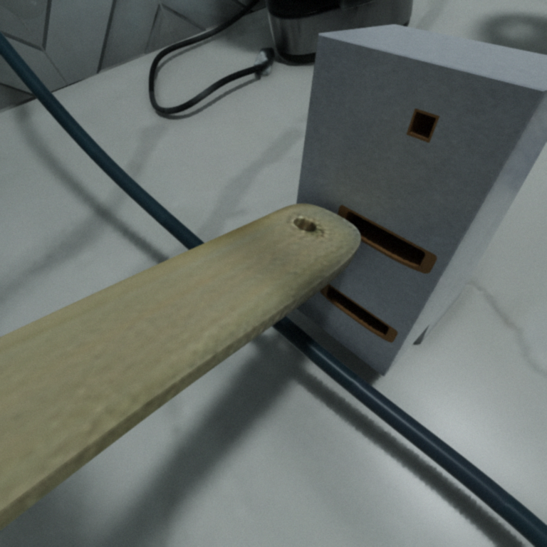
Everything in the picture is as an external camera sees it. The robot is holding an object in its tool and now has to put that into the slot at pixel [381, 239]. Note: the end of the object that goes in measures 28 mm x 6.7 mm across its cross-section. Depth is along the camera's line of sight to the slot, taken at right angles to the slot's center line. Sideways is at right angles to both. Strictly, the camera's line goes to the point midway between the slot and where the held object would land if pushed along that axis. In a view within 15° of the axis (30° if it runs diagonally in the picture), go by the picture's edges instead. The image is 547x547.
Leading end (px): [336, 221]
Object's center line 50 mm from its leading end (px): [246, 280]
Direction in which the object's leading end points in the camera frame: [0.56, -0.39, 0.73]
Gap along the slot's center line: 2 mm
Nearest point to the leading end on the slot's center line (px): [377, 242]
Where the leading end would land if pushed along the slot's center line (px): [340, 219]
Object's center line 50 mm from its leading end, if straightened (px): [222, 292]

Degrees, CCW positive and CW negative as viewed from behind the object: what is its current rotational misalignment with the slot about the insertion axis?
-5°

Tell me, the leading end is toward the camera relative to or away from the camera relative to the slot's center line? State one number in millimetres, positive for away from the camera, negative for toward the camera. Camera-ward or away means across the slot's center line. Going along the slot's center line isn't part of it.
10

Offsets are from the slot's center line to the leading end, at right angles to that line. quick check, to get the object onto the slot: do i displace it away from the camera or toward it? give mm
toward the camera, 10 mm

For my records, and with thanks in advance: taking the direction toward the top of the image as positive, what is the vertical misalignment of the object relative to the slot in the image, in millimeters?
+13 mm

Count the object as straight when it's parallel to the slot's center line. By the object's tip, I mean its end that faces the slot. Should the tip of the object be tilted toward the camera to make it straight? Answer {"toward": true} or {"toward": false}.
{"toward": true}
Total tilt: 14°
